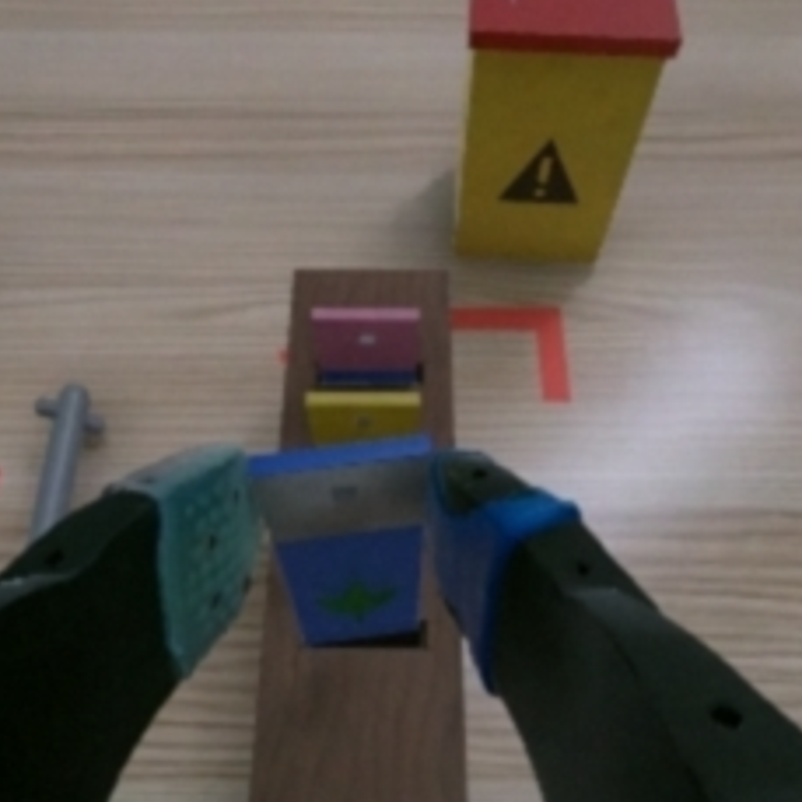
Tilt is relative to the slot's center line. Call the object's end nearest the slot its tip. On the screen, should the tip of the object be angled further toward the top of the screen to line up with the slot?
Yes
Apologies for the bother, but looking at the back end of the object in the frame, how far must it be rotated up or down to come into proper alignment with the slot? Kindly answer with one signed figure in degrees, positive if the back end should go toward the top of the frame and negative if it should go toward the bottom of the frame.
-5°
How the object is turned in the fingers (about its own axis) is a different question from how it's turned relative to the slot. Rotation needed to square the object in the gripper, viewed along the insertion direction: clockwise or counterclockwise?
Clockwise
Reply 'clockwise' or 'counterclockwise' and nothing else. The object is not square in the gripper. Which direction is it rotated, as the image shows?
counterclockwise
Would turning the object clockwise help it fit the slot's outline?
Yes.
